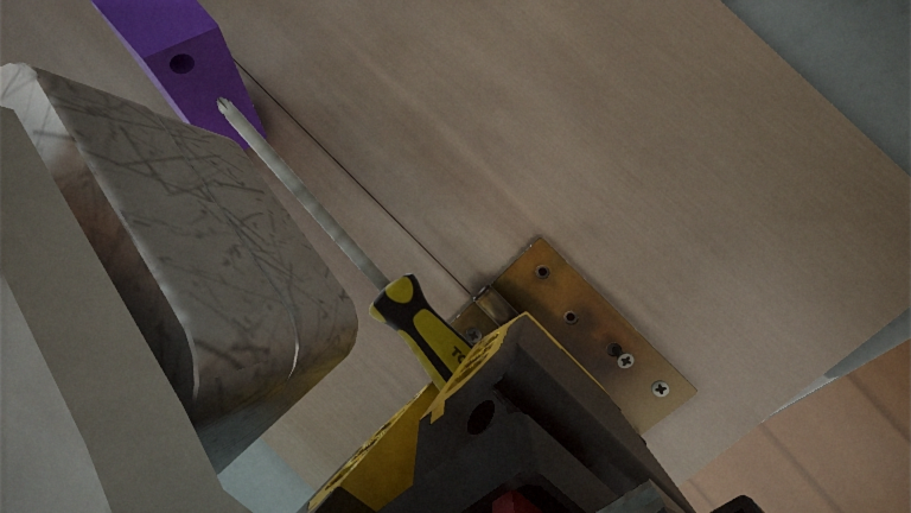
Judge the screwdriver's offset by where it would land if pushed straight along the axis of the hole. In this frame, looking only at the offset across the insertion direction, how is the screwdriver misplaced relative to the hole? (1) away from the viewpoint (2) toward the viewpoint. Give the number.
1

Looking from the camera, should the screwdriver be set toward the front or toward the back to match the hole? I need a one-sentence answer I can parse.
It should be set toward the front.

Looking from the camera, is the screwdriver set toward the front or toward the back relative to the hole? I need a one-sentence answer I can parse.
It is set toward the back.

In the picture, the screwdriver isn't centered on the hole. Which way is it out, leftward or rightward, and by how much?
Rightward, 1.6 mm

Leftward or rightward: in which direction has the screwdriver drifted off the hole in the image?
Rightward

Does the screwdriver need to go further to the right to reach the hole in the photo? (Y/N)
N
